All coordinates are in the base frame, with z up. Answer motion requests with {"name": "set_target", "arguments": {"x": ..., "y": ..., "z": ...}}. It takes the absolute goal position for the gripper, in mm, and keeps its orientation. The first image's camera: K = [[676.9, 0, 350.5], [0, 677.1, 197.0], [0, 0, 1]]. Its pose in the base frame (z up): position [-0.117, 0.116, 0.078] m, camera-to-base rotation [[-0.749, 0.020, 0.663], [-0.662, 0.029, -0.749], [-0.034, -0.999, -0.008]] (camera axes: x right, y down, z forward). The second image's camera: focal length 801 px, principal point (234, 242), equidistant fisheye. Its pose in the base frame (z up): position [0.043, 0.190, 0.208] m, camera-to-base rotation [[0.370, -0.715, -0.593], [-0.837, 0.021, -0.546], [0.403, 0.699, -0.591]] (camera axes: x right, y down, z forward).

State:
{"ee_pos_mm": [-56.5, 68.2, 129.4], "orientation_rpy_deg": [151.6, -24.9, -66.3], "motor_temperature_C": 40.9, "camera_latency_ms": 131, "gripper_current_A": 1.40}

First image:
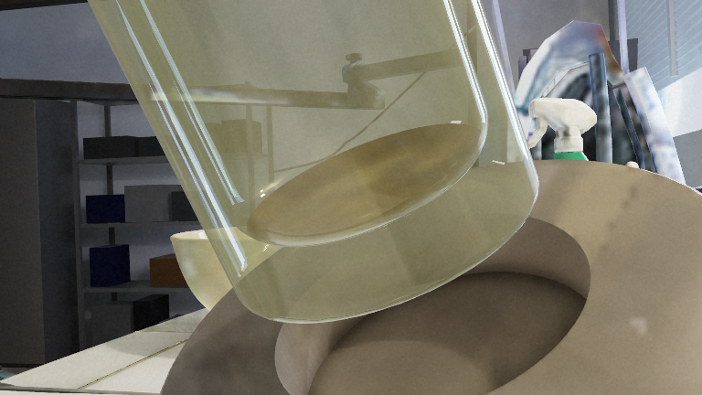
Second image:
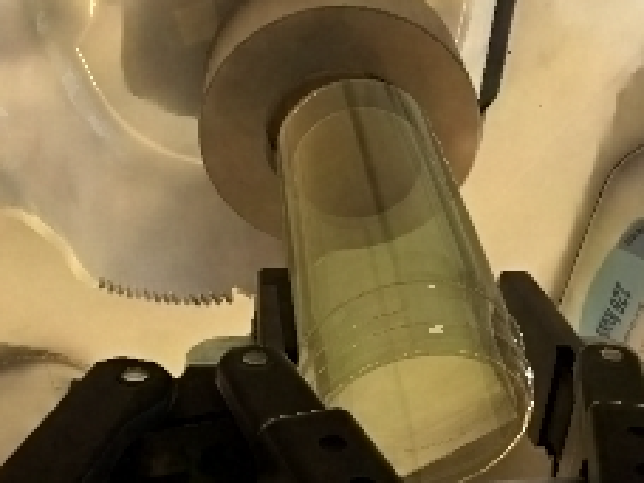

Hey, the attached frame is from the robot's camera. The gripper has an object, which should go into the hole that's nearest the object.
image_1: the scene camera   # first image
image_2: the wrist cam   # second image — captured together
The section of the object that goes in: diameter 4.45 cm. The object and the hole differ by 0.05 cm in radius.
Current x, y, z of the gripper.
[-56.5, 68.2, 129.4]
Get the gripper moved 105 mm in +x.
{"name": "set_target", "arguments": {"x": 48.5, "y": 68.2, "z": 129.4}}
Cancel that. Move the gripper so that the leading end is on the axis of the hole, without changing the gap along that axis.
{"name": "set_target", "arguments": {"x": -60.4, "y": 69.8, "z": 128.5}}
